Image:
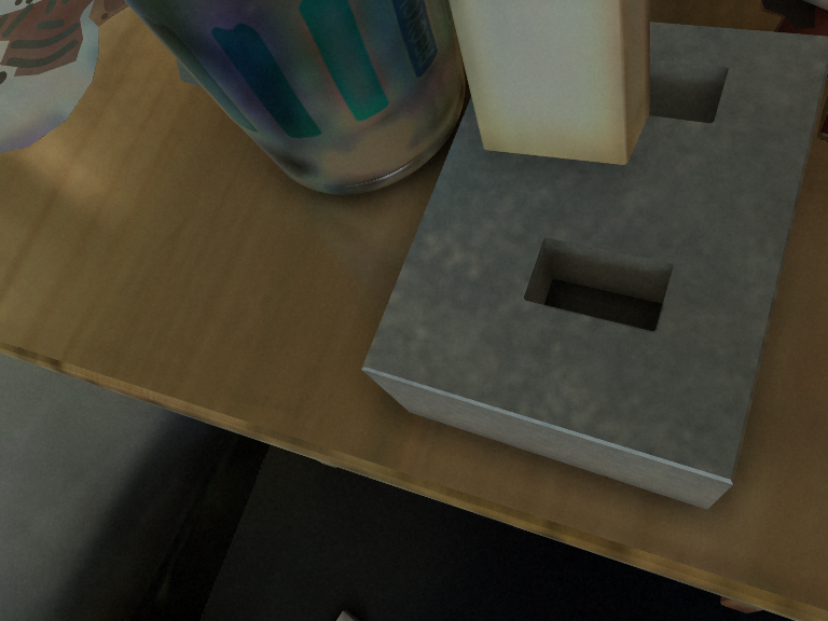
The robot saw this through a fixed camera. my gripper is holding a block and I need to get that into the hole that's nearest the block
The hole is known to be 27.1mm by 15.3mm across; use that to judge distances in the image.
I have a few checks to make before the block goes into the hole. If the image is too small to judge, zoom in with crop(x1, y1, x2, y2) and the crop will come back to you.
crop(300, 0, 800, 500)
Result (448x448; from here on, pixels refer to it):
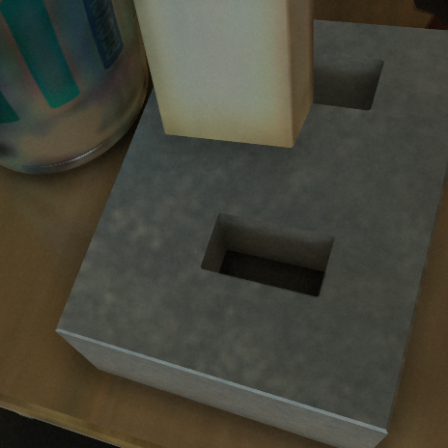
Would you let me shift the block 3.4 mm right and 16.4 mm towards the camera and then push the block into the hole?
No. Tilt the block's back end 15.6° towards the camera, pivoting on its lower end. Then make that move, and push it straight in.
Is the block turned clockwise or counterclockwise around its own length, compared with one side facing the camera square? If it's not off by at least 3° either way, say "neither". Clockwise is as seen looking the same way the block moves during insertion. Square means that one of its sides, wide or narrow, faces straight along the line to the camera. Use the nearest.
Clockwise
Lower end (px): (237, 118)
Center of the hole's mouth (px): (266, 252)
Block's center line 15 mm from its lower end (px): (229, 51)
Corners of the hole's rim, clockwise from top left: (219, 212), (335, 236), (318, 297), (199, 268)
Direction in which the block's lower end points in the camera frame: [0.26, 0.61, 0.75]
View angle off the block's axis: 52.0°
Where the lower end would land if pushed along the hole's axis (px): (245, 192)
